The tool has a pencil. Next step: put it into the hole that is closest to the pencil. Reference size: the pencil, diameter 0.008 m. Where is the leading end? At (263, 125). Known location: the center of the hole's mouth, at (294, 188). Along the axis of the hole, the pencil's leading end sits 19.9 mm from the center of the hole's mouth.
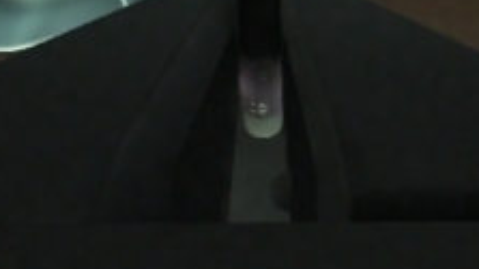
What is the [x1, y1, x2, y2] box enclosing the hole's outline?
[268, 167, 321, 211]
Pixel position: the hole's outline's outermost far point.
(288, 168)
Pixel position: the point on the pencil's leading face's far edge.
(259, 112)
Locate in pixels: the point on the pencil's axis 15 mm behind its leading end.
(261, 60)
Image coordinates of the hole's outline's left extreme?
(269, 197)
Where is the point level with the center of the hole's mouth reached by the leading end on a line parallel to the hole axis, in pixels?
(286, 200)
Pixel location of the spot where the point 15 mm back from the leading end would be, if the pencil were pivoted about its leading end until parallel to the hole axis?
(244, 62)
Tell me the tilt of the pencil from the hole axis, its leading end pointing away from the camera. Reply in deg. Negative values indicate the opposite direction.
3
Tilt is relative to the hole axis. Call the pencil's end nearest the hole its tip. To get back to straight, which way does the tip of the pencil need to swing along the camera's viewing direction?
Toward the camera
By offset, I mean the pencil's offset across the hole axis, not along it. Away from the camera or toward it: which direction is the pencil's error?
Toward the camera.
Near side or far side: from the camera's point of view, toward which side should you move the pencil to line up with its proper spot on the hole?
Far side
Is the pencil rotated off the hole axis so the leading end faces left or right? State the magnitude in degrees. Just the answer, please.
11° left
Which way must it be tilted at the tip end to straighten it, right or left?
right
